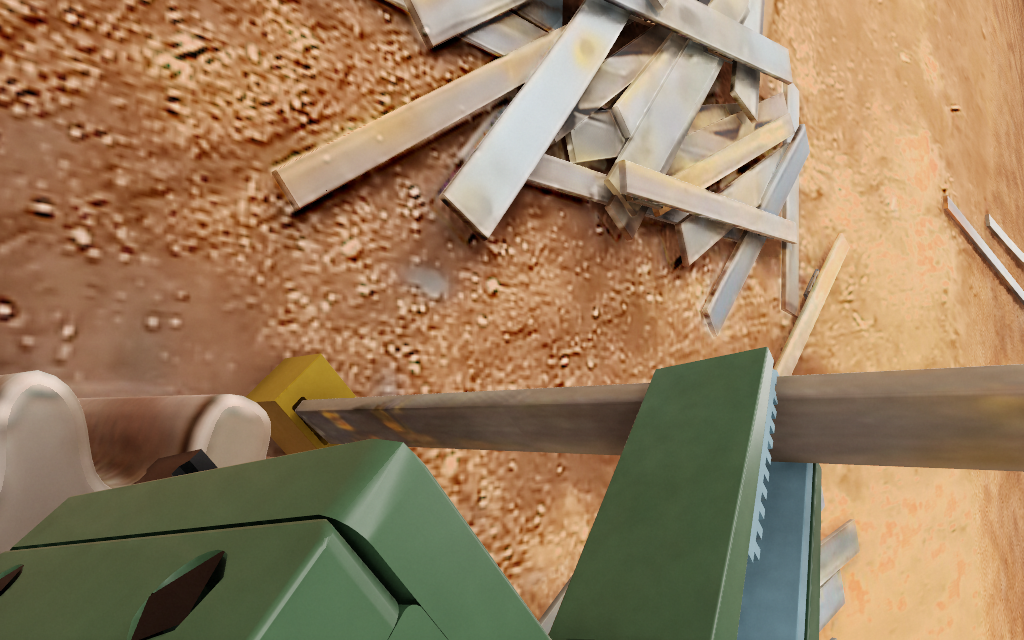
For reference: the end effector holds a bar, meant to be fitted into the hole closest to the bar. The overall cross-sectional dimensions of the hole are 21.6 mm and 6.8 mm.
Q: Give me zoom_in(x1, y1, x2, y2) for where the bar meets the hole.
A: zoom_in(220, 320, 450, 550)
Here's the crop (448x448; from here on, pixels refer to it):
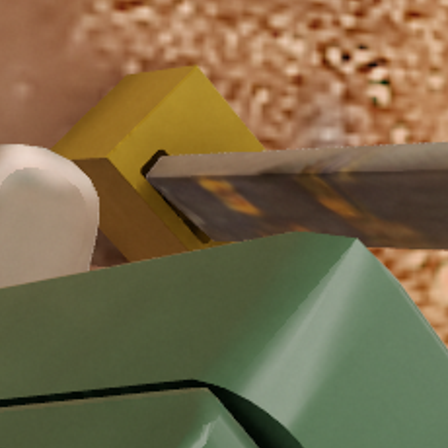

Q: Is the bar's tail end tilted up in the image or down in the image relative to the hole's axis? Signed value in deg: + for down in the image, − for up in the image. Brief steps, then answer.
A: Leading end at (190, 198)
50 mm back along its center line: (333, 198)
If it were straight, that would be at (339, 197)
The difference has a component of 0.7 px down in the image
At about 5.75 px/mm, that's 0.7 / 5.75 = 0.1 mm
Its tail end leans asin(0.1 / 50) = 0° that way
Final answer: 0

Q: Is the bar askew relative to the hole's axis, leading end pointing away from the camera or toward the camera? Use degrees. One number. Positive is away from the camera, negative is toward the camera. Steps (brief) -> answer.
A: If it were straight, the bar would be seen about 30° from end-on
It's seen about 29° from end-on
Its tail end leans 30 - 29 = 1° toward the camera, so its leading end points away from the camera
Final answer: 1

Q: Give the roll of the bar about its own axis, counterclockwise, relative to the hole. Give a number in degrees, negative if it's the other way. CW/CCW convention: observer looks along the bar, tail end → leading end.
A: 6

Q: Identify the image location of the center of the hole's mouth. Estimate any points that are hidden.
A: (183, 197)

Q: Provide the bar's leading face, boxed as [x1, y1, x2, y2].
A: [144, 153, 234, 243]

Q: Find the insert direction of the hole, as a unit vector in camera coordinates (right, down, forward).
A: [-0.72, 0.11, 0.69]

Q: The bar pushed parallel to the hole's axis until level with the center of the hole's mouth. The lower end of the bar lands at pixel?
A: (185, 199)

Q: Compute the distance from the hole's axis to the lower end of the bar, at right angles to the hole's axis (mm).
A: 0.7
